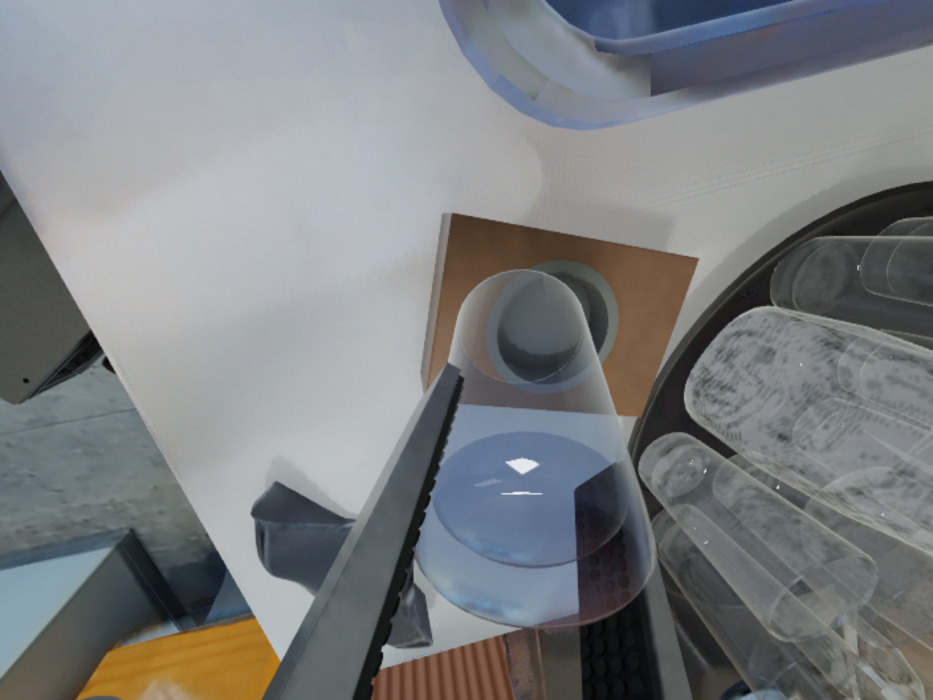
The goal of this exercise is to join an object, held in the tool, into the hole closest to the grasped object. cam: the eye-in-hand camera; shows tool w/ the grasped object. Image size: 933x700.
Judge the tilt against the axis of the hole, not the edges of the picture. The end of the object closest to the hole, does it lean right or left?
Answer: It leans right.

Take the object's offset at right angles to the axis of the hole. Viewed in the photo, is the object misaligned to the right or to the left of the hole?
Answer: Left

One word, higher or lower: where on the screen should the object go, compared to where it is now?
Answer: lower

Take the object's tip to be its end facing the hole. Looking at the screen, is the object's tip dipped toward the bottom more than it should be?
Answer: No

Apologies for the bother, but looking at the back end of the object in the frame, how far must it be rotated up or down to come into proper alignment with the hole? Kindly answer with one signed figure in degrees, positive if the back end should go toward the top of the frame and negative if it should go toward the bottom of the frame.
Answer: +8°

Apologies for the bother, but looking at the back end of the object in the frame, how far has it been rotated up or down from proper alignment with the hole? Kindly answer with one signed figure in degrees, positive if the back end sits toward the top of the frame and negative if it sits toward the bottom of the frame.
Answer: -8°
